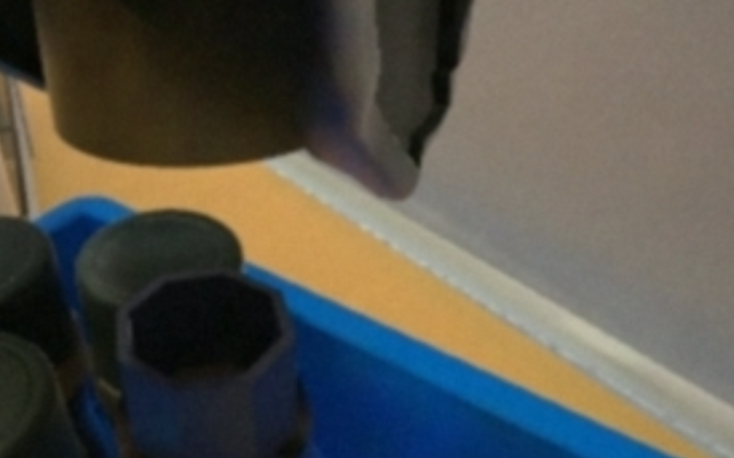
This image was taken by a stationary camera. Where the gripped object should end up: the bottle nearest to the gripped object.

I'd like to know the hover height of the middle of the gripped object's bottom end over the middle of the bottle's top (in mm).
27.0
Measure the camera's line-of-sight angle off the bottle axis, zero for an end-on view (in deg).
47
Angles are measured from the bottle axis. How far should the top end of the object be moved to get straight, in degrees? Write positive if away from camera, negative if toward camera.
-7°
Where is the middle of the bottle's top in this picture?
(202, 323)
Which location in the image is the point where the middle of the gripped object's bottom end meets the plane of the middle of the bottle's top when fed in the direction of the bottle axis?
(223, 330)
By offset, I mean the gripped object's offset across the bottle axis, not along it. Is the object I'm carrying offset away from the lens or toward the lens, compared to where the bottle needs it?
It's offset toward the lens.
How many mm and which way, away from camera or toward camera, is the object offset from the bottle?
1.4 mm toward the camera.
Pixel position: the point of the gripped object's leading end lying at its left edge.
(55, 121)
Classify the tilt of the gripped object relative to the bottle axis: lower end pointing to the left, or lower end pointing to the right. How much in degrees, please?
2° left
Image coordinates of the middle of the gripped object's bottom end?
(205, 109)
